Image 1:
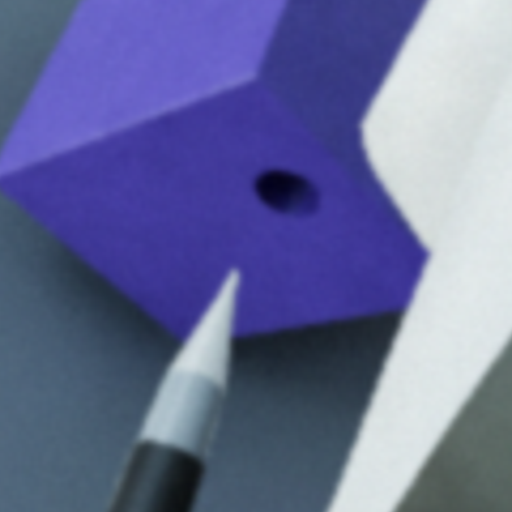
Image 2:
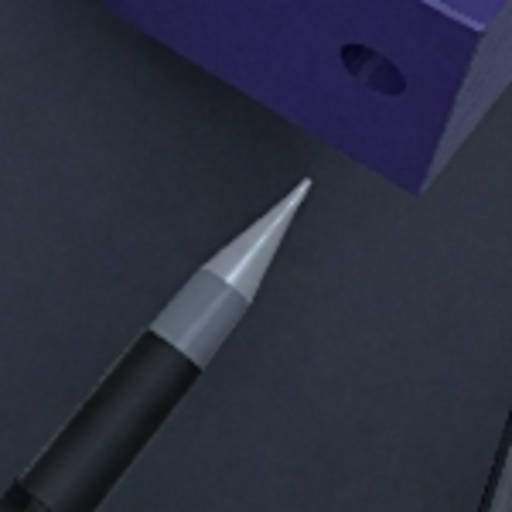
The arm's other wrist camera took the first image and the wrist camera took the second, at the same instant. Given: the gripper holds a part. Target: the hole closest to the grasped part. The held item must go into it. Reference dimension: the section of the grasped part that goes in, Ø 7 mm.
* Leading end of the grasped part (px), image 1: (235, 272)
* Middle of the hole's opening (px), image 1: (288, 194)
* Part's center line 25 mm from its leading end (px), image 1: (165, 466)
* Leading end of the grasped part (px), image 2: (308, 180)
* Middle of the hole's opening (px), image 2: (372, 70)
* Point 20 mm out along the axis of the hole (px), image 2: (267, 203)
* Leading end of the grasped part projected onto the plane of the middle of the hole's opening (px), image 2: (403, 59)
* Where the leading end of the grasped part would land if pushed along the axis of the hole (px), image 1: (279, 159)
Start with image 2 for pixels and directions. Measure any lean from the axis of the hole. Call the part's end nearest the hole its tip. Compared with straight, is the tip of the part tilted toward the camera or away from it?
The tip is tilted 2° toward the camera.
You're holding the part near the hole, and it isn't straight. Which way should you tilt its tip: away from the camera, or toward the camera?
away
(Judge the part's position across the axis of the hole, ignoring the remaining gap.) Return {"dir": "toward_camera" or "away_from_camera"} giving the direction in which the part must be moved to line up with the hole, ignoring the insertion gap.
{"dir": "away_from_camera"}
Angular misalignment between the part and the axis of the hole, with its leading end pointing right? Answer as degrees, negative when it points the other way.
0
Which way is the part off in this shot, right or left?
It's off to the right.
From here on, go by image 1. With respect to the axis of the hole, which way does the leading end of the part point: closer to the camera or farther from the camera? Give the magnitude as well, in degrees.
Closer, 2°
